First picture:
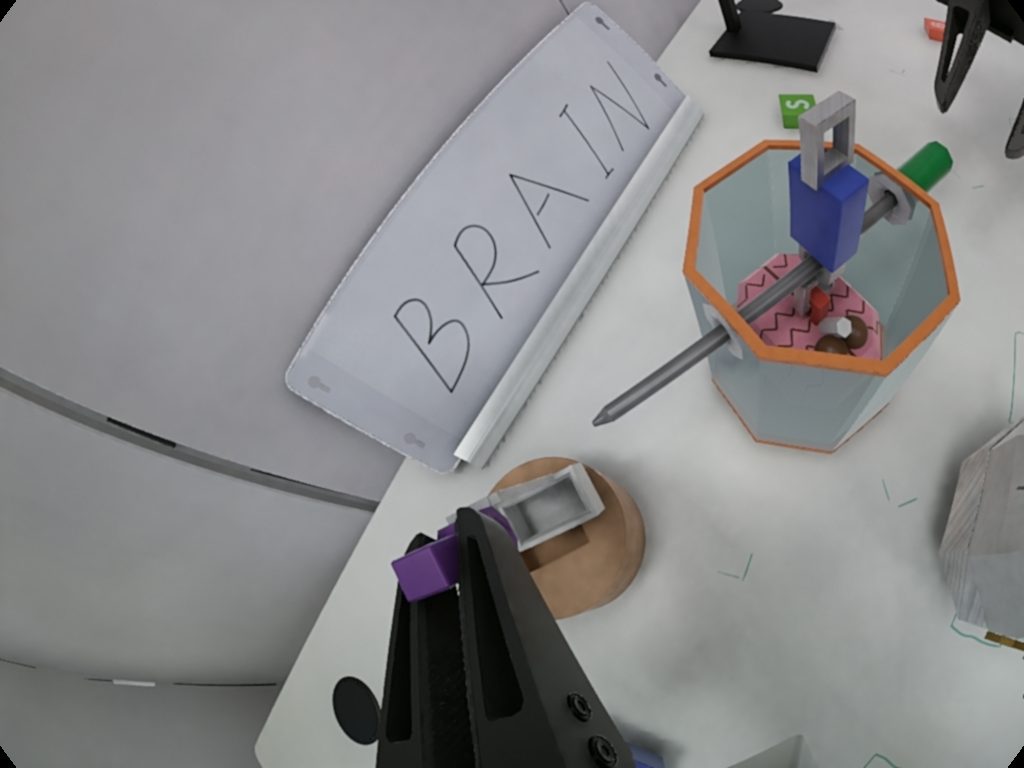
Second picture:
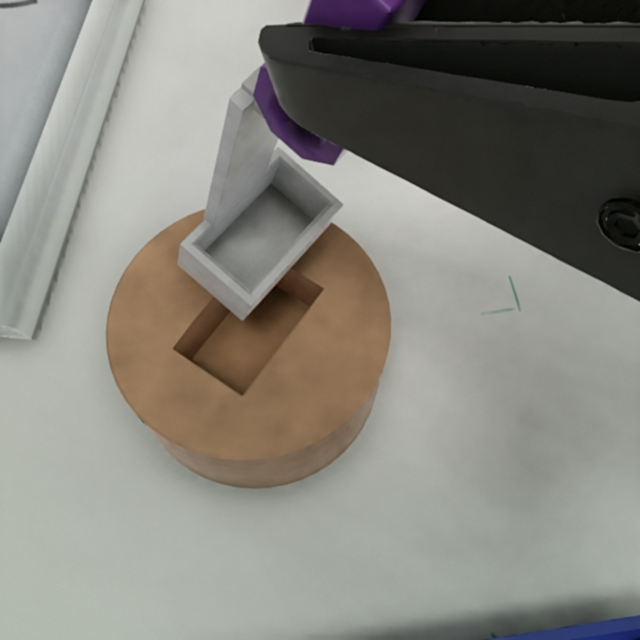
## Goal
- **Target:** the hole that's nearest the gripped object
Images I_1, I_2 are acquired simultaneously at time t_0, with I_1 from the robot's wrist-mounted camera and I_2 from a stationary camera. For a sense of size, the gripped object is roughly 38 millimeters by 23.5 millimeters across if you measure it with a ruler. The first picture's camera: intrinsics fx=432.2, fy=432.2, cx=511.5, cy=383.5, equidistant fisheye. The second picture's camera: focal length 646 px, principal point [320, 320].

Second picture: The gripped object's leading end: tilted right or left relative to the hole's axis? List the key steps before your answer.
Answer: Leading end at [255, 244]
50 mm back along its center line: [293, 161]
If it were straight, that would be at [236, 116]
The difference has a component of 48.0 px right
At about 4.88 px/mm, that's 48.0 / 4.88 = 9.8 mm
Its rear end leans asin(9.8 / 50) = 11° that way, so its leading end points left
Answer: Left
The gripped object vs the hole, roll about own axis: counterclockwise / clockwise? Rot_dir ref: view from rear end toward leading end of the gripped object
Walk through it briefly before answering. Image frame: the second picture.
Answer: Across its leading end, its midline runs from [223, 216] to [286, 272]
Matched to the hole, that would run from [222, 218] to [288, 270]
So it's rolled about 3° clockwise
Answer: Clockwise
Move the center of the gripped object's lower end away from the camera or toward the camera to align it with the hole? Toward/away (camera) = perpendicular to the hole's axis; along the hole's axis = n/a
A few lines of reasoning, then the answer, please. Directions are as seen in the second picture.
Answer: The second picture: leading end at [255, 244], hole at [249, 317]
The first picture: leading end at [556, 504], hole at [544, 537]
Let g be the gap along the axis, d the offset away from the second picture's camera, and s the offset to the right in the second picture
s ≈ 5.1 mm
In the second picture it looks 19.5 mm out along the axis: 0.44 g + 0.9 d - 0.03 s = 19.5
In the first picture it looks -3.5 mm out along the axis: 0.44 g - 0.19 d - 0.88 s = -3.5
Solving: g = 9.6 mm, d = 17.1 mm
Answer: Toward
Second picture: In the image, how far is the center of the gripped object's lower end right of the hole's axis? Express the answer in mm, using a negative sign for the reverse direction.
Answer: 5.1
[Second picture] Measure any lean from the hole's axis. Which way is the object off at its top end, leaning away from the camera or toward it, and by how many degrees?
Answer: Toward the camera, 14°
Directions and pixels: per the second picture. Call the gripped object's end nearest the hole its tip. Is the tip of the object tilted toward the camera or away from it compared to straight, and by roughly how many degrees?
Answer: Away from the camera, 14°
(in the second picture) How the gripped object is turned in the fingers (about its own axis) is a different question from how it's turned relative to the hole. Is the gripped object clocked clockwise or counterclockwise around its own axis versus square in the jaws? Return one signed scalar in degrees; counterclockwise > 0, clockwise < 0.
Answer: -5
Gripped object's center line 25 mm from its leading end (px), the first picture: [537, 514]
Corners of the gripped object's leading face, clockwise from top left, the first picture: [510, 499], [580, 461], [605, 508], [532, 543]
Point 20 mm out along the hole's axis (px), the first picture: [523, 535]
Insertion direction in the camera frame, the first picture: [0.50, 0.36, 0.79]
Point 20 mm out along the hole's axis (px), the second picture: [242, 283]
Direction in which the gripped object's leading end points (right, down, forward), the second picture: [-0.25, 0.23, 0.94]
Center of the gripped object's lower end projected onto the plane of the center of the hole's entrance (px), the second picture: [258, 262]
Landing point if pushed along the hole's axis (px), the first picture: [564, 506]
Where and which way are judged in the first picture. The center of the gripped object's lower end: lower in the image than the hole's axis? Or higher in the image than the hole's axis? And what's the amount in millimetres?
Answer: Higher, 16.4 mm
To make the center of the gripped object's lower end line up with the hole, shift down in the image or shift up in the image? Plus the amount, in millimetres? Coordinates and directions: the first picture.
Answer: Down, 16.4 mm
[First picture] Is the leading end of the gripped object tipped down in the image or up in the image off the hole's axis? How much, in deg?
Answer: Up, 15°
